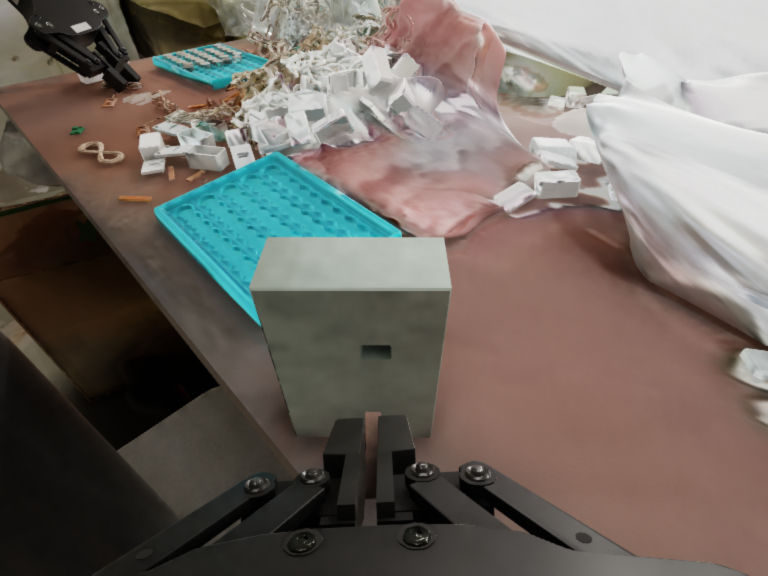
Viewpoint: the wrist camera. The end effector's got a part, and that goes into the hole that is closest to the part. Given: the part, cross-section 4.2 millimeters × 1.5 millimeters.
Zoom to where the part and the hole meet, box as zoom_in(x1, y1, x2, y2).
zoom_in(270, 290, 490, 510)
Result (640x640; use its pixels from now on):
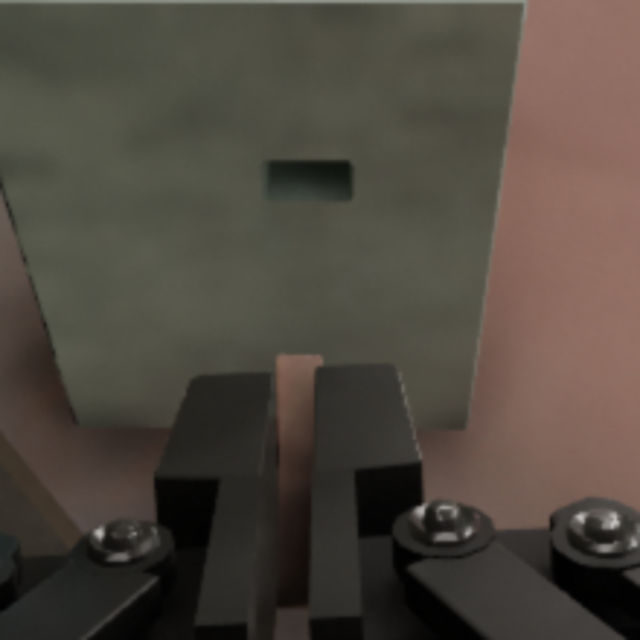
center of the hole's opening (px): (307, 181)
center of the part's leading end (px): (299, 356)
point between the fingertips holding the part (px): (299, 438)
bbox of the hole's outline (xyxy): [259, 160, 353, 201]
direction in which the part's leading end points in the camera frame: [-0.02, -0.81, 0.59]
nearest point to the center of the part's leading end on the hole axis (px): (302, 314)
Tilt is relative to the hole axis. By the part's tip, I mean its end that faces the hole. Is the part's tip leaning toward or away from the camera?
It's leaning toward the camera.
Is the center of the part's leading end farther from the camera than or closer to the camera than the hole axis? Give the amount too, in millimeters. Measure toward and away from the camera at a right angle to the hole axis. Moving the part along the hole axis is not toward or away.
7.3 mm farther
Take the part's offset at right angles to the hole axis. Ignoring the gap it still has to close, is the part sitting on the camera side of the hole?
No
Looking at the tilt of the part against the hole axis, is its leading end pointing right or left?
left
